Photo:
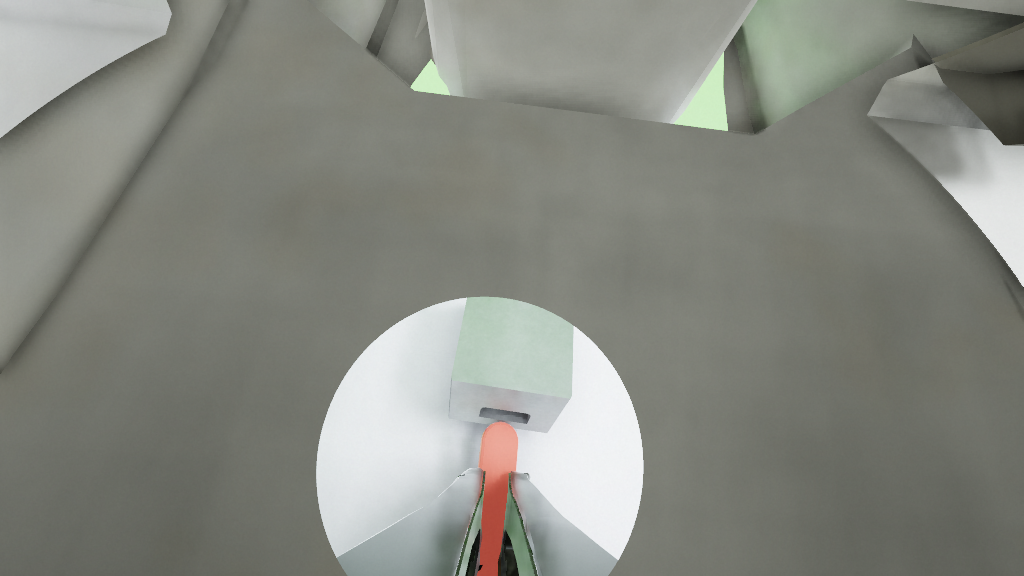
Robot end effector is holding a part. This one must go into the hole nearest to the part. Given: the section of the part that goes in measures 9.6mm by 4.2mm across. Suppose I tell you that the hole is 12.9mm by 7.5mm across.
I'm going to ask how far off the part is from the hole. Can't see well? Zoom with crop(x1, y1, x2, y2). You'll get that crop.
crop(410, 376, 610, 576)
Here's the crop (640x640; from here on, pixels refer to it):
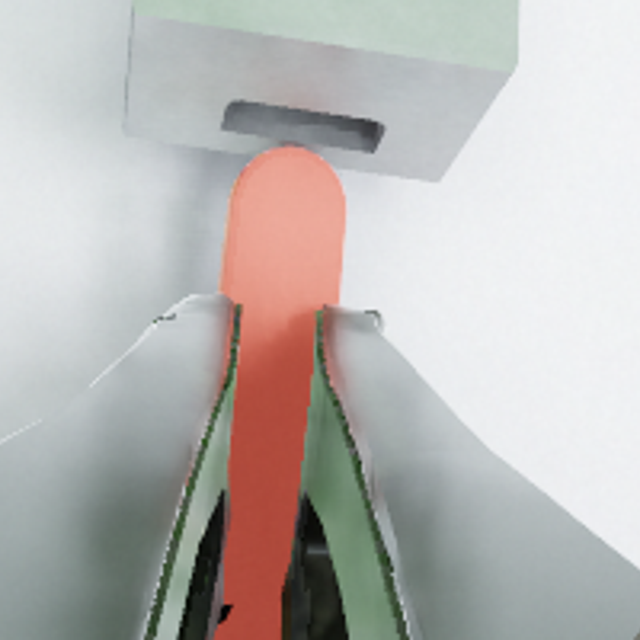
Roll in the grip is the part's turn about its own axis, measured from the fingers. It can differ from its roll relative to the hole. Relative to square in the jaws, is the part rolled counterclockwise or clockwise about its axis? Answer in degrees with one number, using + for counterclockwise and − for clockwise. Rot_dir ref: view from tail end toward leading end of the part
-5
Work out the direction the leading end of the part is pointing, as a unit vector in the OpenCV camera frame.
[0.08, -0.90, 0.42]
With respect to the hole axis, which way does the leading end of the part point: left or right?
Left
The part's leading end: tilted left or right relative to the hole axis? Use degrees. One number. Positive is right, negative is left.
-2
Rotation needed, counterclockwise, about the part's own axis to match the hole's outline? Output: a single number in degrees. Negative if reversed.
+1
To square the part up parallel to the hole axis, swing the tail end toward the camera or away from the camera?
Toward
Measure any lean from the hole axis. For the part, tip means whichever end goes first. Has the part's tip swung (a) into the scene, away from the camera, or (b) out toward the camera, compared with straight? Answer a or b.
b
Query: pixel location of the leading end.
[292, 148]
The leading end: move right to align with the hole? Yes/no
Yes
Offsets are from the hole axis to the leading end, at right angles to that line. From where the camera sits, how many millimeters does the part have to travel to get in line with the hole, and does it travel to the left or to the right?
0.6 mm, to the right
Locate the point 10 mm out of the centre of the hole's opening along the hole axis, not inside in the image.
[288, 254]
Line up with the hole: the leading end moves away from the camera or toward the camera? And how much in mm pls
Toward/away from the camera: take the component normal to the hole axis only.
Toward, 3.3 mm
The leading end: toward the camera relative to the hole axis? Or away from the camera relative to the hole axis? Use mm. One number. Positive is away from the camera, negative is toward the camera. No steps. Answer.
+3.3
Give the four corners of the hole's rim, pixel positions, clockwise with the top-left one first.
[227, 97], [390, 122], [374, 153], [220, 130]
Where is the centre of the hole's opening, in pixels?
[303, 126]
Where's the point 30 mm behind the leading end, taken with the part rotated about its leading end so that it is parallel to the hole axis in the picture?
[241, 573]
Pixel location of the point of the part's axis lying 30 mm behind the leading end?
[254, 573]
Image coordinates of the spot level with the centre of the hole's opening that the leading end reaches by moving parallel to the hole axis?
[293, 139]
